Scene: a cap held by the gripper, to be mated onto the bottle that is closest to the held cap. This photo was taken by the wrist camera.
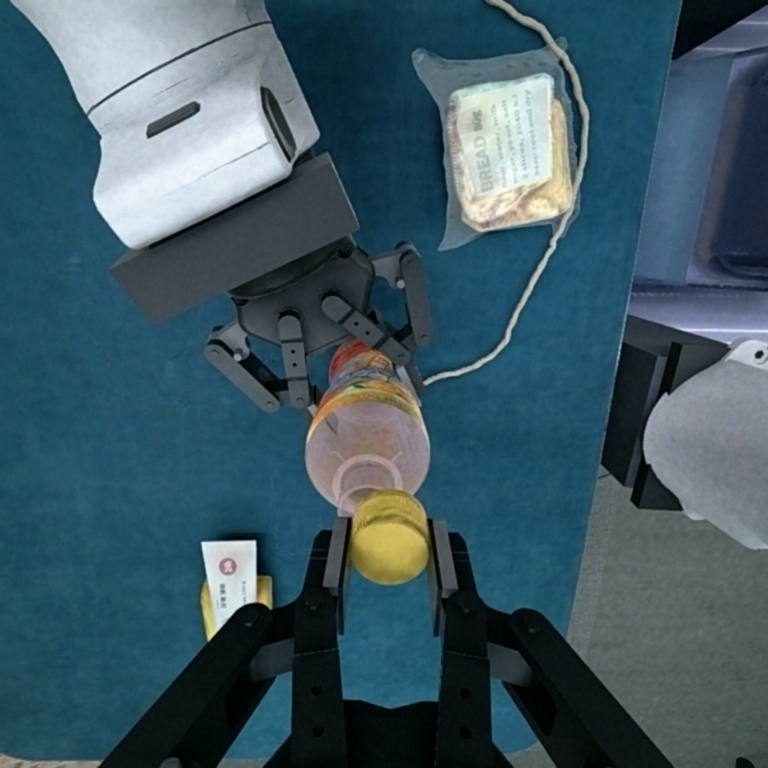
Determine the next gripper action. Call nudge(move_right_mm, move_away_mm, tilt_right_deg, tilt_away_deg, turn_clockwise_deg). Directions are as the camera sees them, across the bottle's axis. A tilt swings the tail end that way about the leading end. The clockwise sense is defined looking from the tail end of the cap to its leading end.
nudge(-9.2, -1.6, 1, 1, 0)

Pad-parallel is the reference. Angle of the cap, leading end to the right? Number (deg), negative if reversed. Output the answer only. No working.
0

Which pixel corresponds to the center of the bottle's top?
[367, 510]

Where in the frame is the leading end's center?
[389, 521]

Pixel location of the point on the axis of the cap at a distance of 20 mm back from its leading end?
[390, 553]

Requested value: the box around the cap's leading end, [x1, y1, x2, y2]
[352, 489, 426, 553]

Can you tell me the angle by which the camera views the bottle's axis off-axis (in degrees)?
33°

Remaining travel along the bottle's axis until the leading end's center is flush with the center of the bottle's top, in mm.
5.8 mm

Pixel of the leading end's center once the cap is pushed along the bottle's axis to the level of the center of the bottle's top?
[389, 513]

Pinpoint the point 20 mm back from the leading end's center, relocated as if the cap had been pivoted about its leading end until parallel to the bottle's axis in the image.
[391, 553]
